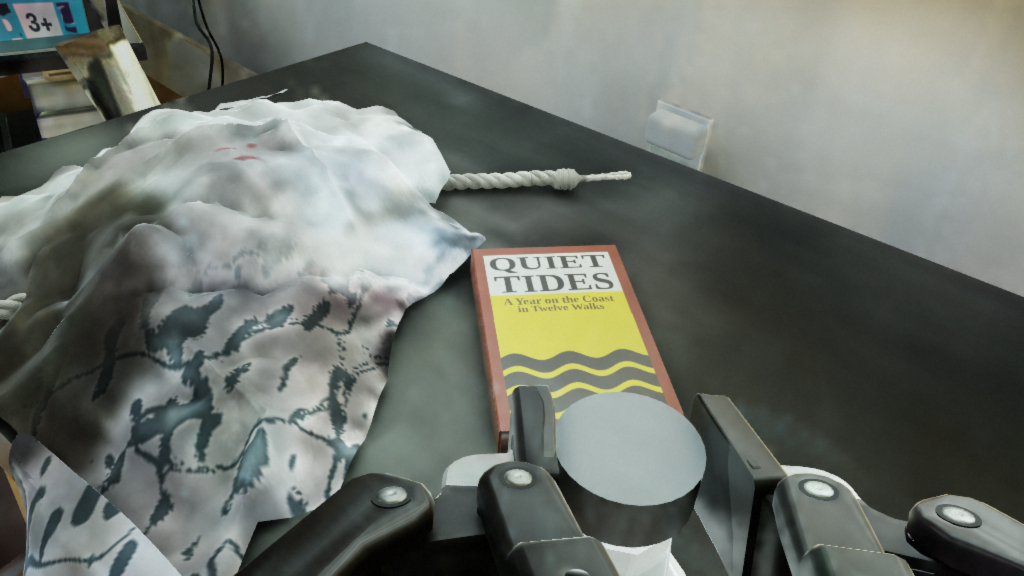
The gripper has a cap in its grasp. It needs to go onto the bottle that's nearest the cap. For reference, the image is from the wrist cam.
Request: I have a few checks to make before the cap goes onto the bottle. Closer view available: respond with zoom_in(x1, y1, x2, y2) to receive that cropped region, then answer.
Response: zoom_in(470, 306, 740, 576)
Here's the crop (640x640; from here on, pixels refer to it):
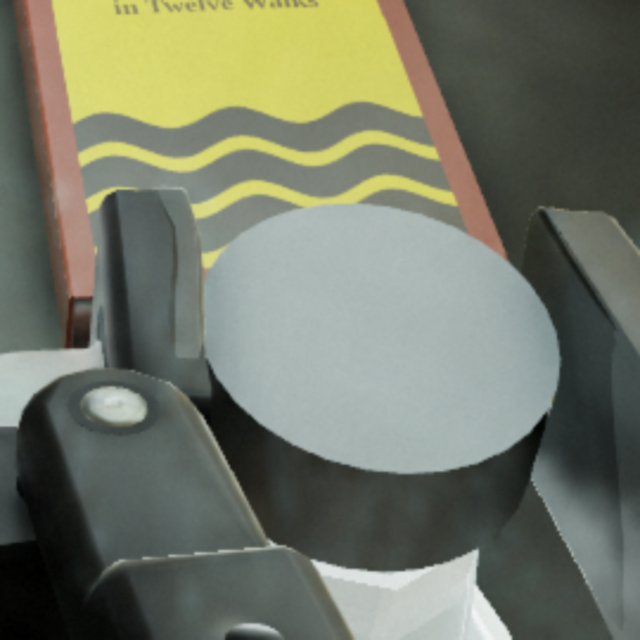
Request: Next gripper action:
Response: Move the cap 3.6 mm away from the viewer. Then slide it straight on.
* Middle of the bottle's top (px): (351, 472)
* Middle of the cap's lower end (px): (357, 425)
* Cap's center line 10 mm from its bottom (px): (374, 344)
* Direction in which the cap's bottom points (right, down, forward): [-0.06, 0.81, 0.58]
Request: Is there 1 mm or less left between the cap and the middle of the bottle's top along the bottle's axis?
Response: No
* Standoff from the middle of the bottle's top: 10.2 mm
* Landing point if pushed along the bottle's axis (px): (339, 502)
